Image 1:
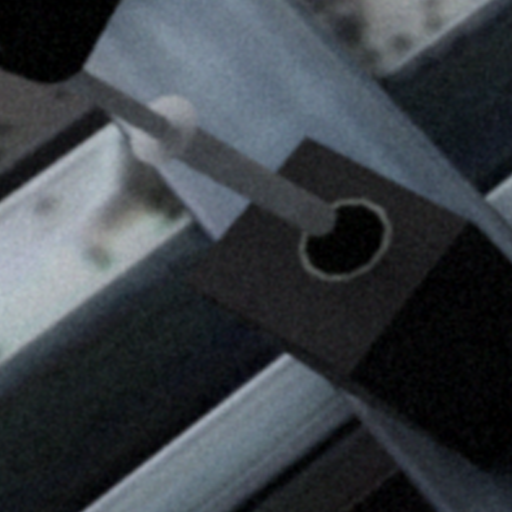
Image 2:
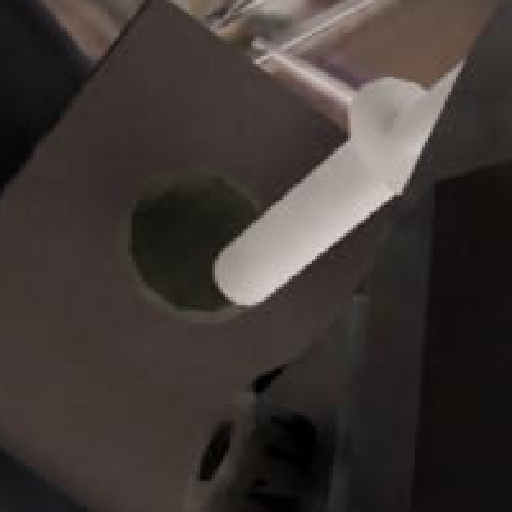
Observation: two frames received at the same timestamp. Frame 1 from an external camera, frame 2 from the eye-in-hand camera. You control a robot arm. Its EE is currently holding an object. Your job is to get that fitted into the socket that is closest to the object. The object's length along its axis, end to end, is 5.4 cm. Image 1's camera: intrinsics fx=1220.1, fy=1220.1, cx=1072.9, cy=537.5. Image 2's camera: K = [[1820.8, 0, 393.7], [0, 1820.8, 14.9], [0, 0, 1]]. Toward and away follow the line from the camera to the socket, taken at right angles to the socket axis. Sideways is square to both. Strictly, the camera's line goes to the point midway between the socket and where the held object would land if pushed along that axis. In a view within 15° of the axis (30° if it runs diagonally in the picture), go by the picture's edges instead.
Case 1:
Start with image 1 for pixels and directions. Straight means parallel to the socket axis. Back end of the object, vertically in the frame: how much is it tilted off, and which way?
9°, down

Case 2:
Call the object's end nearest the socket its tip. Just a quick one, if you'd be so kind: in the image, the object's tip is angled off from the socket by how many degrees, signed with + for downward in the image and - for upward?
-9°

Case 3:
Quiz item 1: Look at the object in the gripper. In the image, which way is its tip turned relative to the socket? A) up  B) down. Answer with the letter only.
A

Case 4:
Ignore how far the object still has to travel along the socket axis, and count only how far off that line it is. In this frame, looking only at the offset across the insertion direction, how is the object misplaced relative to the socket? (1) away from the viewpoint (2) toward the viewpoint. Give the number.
1

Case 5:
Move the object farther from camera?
No
